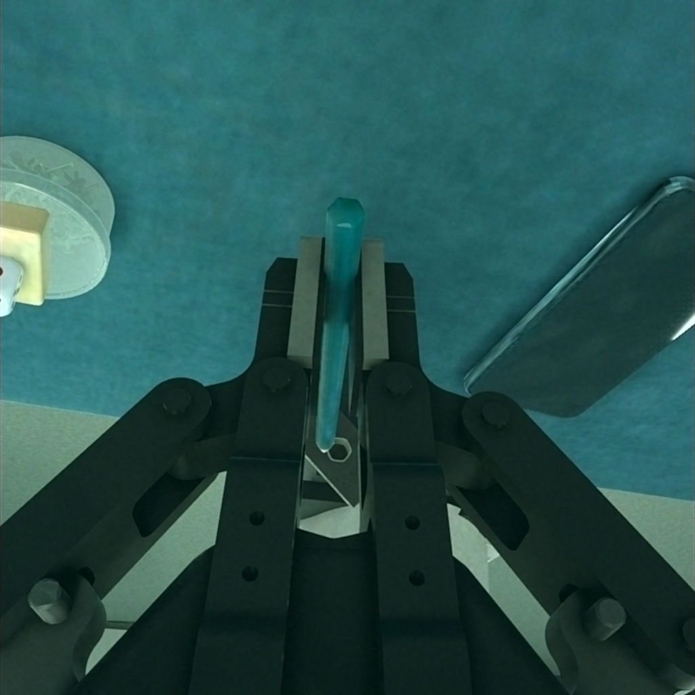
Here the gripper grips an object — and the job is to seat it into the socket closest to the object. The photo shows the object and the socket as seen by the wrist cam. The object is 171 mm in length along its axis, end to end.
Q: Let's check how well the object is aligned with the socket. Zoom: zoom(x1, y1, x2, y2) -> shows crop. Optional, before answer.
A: zoom(290, 410, 390, 510)
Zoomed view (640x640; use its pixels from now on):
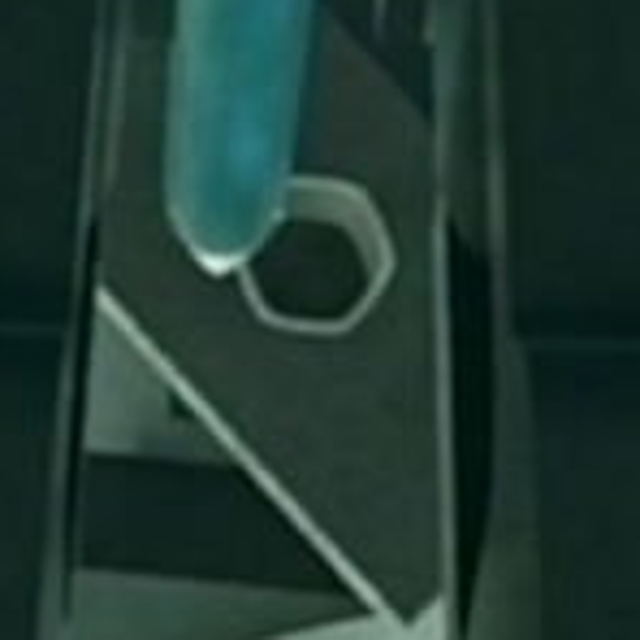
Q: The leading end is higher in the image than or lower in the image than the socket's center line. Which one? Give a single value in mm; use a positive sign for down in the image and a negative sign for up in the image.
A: 1.3
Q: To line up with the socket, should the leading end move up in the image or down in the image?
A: Up
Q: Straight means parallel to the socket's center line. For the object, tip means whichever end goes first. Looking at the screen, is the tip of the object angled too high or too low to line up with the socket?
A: Too low
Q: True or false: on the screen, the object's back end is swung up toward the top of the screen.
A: True
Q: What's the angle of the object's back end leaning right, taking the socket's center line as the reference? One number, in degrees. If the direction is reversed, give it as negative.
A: 1
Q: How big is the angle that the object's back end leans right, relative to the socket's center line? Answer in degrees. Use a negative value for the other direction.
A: 1
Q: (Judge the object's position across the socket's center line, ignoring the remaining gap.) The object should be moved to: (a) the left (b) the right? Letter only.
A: b
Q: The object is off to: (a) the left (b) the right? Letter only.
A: a
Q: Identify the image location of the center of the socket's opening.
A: [312, 254]
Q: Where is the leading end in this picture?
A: [217, 271]
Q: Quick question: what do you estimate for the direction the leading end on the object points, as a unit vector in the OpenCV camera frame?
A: [-0.06, 0.41, 0.91]
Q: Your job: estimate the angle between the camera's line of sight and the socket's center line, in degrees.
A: 4
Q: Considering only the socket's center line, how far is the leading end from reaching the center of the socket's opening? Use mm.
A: Unclear from nearly end-on: probably 0 to 13 mm. A side view would settle it.
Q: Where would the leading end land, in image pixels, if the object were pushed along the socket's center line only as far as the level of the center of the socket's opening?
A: [217, 274]
